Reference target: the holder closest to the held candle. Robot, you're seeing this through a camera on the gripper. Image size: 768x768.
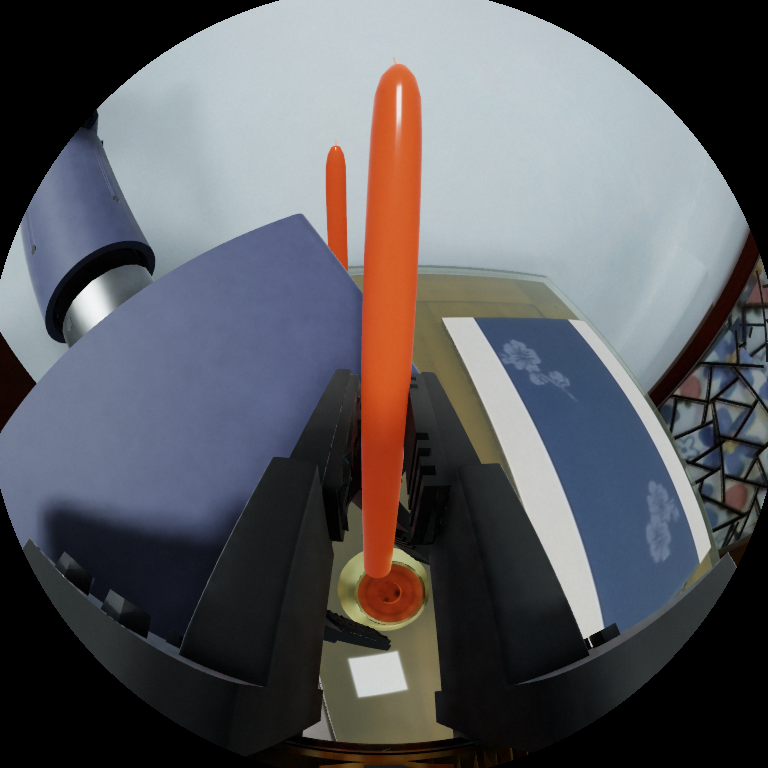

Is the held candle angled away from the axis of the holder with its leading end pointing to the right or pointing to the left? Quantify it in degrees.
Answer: 0°
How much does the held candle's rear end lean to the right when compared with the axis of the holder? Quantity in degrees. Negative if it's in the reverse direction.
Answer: 0
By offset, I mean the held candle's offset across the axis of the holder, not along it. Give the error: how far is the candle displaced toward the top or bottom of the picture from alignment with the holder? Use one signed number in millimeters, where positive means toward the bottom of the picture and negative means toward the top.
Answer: -12.9 mm
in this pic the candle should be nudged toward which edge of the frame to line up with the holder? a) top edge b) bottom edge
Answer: b
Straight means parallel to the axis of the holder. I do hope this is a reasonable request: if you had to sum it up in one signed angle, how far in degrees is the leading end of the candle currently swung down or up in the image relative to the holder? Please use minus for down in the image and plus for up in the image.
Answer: -24°
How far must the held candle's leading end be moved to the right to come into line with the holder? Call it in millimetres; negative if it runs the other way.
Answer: 7.0
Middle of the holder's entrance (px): x=390, y=593
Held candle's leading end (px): x=377, y=567
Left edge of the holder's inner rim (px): x=358, y=592
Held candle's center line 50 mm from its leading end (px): x=380, y=494
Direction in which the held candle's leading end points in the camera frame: [-0.04, 0.91, 0.42]
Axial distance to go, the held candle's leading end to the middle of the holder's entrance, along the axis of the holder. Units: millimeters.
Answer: Hard to tell when looking along the axis: probably 8 to 24 mm. A look from the side would settle it.
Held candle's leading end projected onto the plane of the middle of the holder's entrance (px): x=376, y=569
